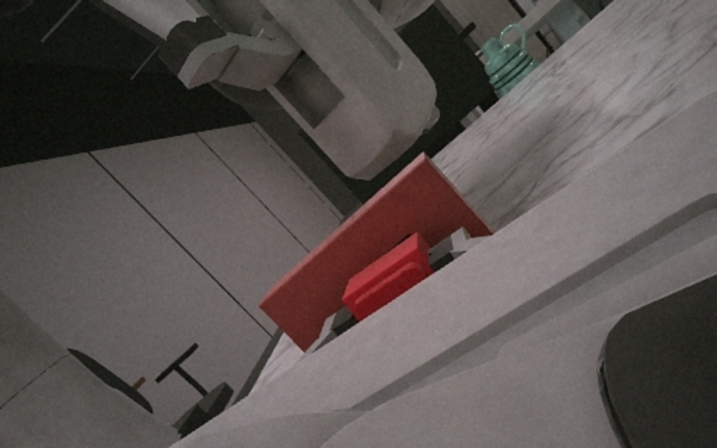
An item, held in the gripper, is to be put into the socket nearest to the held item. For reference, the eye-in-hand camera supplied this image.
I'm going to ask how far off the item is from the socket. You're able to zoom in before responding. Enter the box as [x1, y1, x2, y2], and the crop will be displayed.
[300, 120, 550, 370]
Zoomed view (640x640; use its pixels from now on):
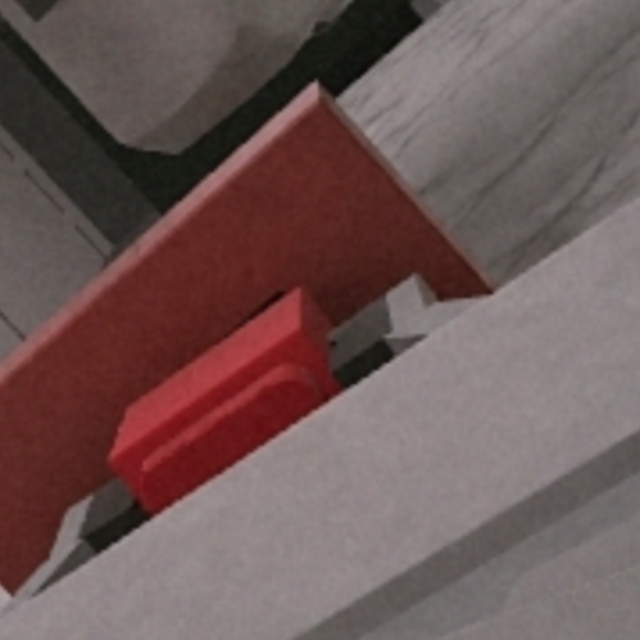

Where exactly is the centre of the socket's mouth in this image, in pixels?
(271, 440)

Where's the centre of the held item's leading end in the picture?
(278, 432)

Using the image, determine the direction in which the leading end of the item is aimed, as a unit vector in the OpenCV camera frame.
[0.12, -0.26, 0.96]

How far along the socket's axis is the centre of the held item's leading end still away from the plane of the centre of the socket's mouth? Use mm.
0.7 mm

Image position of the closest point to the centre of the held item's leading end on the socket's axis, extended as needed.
(271, 441)

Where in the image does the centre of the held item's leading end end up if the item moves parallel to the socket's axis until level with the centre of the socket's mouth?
(278, 430)

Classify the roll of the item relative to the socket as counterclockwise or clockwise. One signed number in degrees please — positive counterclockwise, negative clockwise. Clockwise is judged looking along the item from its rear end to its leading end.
-5

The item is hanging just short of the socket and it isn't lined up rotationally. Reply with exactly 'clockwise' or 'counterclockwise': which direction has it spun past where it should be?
clockwise

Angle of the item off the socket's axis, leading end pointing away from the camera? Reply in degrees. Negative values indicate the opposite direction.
0

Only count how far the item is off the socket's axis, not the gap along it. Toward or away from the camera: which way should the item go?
Away from the camera

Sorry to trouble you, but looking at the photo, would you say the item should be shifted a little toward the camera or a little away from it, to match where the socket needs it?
away

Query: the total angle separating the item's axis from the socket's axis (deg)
1°
